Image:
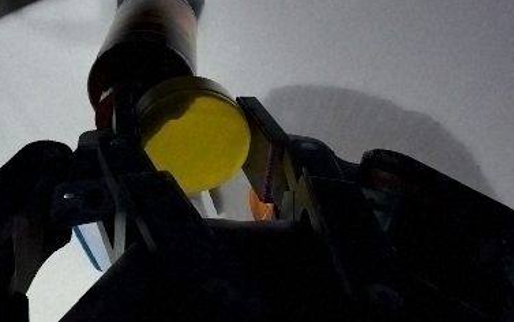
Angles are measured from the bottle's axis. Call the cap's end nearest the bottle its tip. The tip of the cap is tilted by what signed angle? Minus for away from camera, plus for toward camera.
-4°

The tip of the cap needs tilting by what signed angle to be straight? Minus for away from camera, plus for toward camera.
+4°

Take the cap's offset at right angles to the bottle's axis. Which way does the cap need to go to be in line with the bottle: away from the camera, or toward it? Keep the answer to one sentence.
It needs to go away from the camera.

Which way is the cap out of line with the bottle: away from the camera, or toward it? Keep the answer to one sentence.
It is out of line toward the camera.

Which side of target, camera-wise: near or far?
Near.

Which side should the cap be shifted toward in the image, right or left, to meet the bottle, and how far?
Left, 19.1 mm

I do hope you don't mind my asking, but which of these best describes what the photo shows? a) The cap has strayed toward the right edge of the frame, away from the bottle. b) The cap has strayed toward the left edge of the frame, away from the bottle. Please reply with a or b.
a

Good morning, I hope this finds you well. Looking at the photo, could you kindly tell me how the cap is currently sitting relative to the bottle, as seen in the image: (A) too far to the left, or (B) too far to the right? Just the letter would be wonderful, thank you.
B

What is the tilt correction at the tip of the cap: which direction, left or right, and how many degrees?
Right, 11°
